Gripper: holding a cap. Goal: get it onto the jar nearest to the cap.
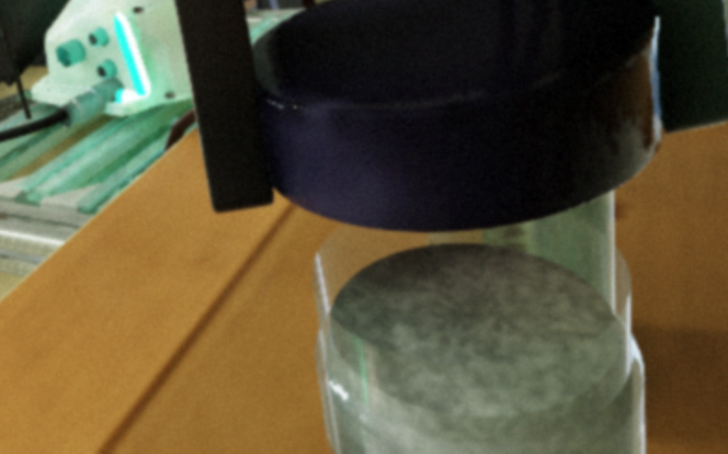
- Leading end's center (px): [444, 128]
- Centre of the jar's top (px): [465, 316]
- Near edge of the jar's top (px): [474, 417]
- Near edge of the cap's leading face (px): [453, 234]
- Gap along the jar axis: 30.6 mm
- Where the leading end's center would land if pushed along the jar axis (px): [463, 338]
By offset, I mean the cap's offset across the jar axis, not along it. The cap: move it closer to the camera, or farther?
Farther
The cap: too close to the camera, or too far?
Too close
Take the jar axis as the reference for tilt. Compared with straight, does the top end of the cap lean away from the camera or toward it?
toward
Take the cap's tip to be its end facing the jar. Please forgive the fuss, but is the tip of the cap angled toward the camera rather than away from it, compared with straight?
No
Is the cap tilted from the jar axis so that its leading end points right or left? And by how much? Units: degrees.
Right, 3 degrees
